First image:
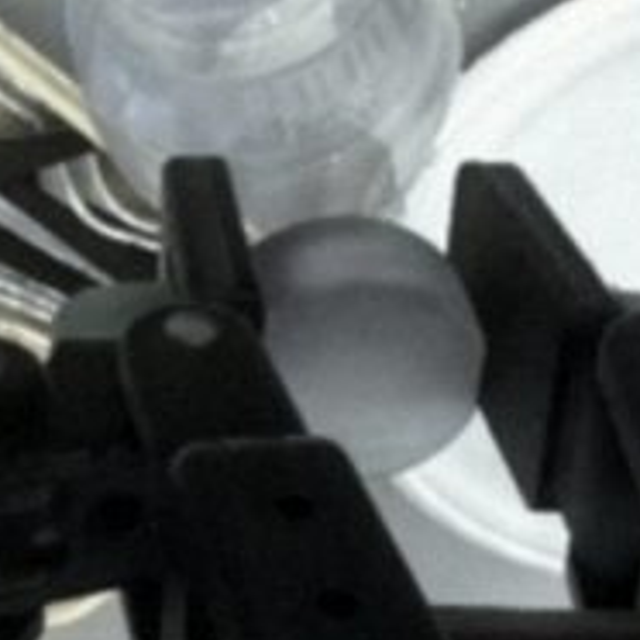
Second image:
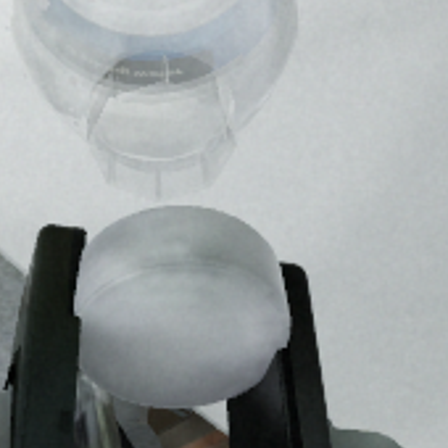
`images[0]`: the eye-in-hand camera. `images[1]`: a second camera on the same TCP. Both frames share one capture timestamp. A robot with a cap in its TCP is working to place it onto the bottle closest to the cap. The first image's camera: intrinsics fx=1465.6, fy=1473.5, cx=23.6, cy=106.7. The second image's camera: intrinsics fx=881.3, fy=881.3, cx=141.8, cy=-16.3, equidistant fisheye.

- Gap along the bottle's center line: 25.7 mm
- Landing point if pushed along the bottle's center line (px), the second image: (169, 174)
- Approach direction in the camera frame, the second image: [-0.01, -0.42, 0.91]
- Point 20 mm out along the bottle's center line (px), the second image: (167, 224)
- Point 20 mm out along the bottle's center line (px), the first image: (340, 325)
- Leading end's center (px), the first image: (332, 317)
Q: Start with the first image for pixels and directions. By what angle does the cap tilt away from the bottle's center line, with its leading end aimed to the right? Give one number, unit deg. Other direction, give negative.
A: 0
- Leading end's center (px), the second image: (176, 282)
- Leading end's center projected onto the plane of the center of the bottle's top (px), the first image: (298, 192)
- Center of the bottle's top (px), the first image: (313, 228)
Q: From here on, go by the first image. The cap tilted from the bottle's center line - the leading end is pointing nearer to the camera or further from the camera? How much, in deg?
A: Nearer, 1°
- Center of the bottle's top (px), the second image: (163, 144)
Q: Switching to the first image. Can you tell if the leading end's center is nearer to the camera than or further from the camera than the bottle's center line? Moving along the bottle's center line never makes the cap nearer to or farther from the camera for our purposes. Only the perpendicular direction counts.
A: Nearer
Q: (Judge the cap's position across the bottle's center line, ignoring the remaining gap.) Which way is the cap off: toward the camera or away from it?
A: Toward the camera, 6.2 mm.
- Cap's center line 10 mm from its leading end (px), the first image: (349, 376)
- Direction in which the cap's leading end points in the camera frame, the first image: [0.00, -0.51, 0.86]
